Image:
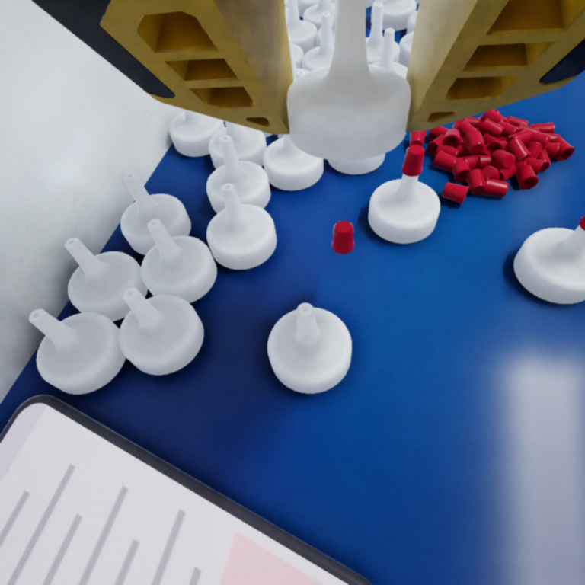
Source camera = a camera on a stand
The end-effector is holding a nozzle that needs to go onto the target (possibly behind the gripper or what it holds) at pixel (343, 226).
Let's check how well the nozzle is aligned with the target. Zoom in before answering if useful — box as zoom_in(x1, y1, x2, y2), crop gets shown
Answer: zoom_in(190, 20, 520, 350)
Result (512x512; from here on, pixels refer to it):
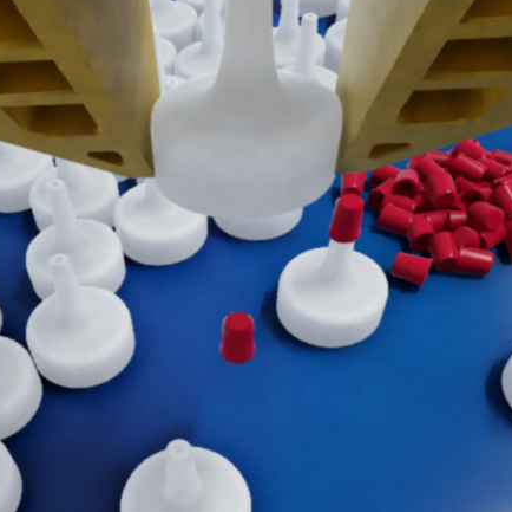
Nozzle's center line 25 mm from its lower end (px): [249, 7]
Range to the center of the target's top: 14.3 cm
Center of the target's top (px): [238, 321]
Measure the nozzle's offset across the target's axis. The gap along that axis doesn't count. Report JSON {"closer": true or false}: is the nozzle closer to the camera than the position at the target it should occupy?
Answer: {"closer": false}
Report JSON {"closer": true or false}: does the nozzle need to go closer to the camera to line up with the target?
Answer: {"closer": true}
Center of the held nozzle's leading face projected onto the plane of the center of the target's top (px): [238, 316]
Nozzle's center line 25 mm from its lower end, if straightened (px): [247, 16]
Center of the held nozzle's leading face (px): [242, 170]
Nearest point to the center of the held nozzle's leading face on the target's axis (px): [242, 175]
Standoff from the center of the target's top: 37.9 mm
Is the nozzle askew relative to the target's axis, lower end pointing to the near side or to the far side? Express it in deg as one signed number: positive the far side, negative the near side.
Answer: -8
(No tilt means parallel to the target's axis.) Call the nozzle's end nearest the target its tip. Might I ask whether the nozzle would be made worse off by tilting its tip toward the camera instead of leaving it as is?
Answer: Yes
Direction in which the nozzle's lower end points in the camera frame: [0.07, 0.65, 0.76]
